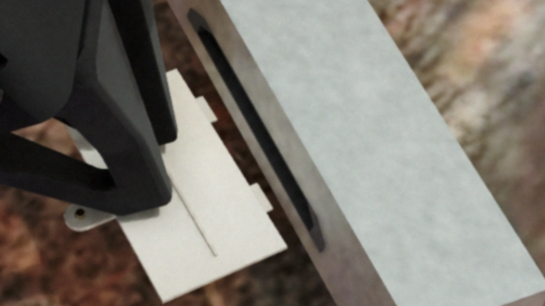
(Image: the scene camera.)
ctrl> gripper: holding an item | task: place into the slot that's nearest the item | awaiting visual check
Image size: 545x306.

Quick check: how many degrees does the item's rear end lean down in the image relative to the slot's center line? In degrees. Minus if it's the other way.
8.7
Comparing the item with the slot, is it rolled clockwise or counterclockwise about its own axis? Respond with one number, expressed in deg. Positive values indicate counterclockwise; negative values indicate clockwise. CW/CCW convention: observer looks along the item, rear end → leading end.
5.7
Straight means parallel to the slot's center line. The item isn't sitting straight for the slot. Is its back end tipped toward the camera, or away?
Away
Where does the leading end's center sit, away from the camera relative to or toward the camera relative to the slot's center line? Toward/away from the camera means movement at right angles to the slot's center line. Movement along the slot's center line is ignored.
Away
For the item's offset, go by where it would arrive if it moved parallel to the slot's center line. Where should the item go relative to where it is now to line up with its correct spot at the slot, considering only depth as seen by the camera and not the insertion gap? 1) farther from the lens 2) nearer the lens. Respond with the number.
2
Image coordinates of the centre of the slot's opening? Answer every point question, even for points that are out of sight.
[254, 121]
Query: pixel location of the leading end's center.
[237, 151]
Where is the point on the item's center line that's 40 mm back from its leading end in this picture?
[81, 215]
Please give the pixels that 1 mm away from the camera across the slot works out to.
2.2
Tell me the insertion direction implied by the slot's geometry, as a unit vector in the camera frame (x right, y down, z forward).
[0.82, -0.20, 0.53]
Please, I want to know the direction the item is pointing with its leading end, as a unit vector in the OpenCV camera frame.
[0.87, -0.37, 0.32]
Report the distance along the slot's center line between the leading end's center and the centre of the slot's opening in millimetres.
2.3 mm
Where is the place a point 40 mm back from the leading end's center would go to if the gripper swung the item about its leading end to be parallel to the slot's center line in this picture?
[83, 188]
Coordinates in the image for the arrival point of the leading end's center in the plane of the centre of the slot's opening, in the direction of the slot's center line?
[245, 149]
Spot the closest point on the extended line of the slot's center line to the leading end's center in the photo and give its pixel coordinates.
[246, 123]
